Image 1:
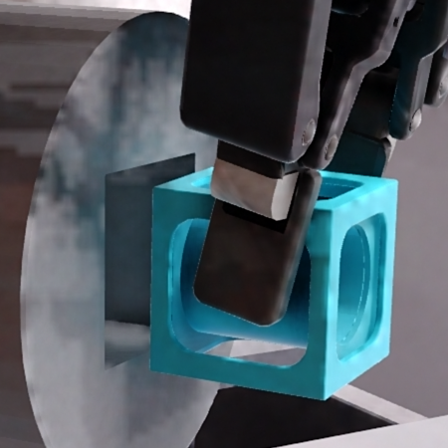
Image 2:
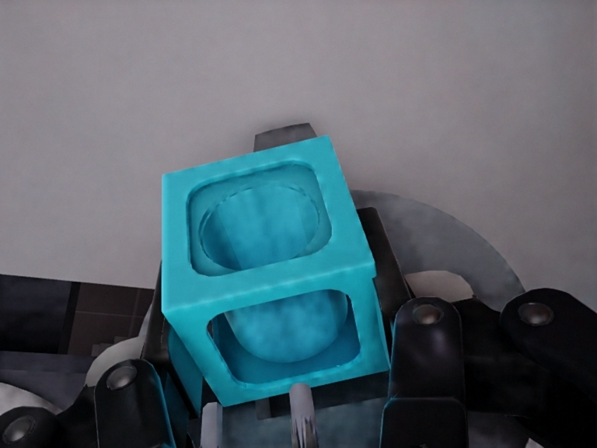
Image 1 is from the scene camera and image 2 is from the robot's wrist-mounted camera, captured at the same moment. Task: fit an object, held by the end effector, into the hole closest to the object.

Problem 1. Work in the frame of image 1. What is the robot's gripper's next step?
Shift the object 9 mm closer to the camera. Then slide it straight in.
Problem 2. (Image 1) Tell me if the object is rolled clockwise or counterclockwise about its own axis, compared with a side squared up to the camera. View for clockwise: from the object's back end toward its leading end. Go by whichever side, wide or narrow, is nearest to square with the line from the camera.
Counterclockwise
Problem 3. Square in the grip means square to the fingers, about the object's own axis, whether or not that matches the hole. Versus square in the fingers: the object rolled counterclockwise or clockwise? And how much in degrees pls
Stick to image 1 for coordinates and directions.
Counterclockwise, 2 degrees
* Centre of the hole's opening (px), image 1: (151,257)
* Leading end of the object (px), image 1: (190,262)
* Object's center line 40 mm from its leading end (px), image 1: (344,284)
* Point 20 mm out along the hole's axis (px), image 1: (226,267)
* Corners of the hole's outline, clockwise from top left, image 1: (104,174), (195,146), (193,331), (104,377)
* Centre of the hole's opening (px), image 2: (326,330)
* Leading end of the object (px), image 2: (291,319)
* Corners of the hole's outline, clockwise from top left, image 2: (242,283), (383,251), (429,388), (257,426)
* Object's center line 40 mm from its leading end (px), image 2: (259,226)
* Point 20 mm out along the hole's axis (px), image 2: (317,291)
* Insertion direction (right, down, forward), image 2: [0.16, 0.66, 0.73]
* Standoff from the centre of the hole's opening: 6 mm
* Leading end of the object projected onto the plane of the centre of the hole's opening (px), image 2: (295,330)
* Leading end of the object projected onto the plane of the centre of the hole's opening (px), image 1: (168,259)
